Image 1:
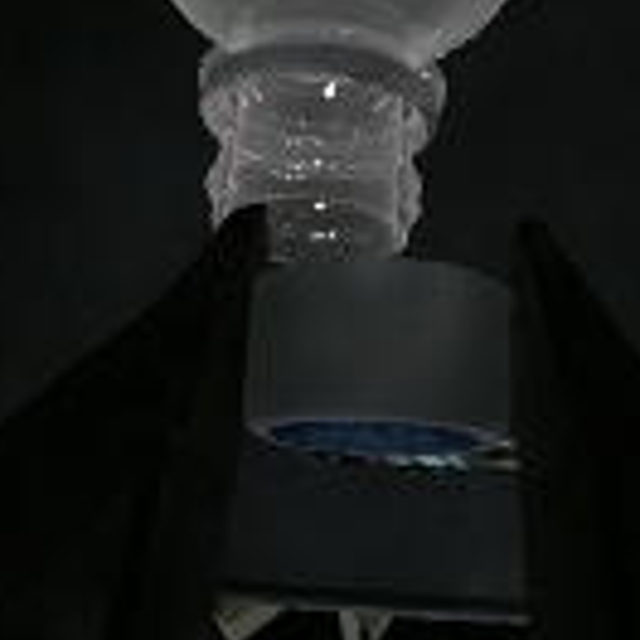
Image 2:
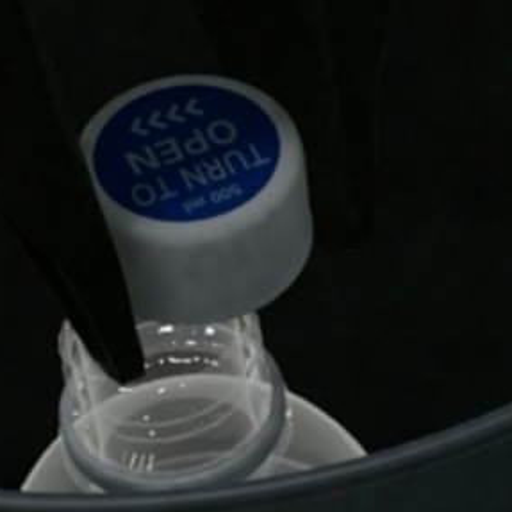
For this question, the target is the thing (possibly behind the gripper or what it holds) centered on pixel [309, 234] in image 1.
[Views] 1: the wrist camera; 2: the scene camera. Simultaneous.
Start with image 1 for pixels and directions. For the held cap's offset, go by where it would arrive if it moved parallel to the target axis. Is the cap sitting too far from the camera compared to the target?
No
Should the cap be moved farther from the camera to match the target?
Yes
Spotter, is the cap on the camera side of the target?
Yes
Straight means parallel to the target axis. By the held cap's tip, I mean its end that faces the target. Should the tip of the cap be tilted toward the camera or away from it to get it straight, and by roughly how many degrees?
Away from the camera, 4°
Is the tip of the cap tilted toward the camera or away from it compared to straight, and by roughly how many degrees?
Toward the camera, 4°
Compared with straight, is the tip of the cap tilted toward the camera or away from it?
The tip is tilted 4° toward the camera.
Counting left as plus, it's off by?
-9.1 mm
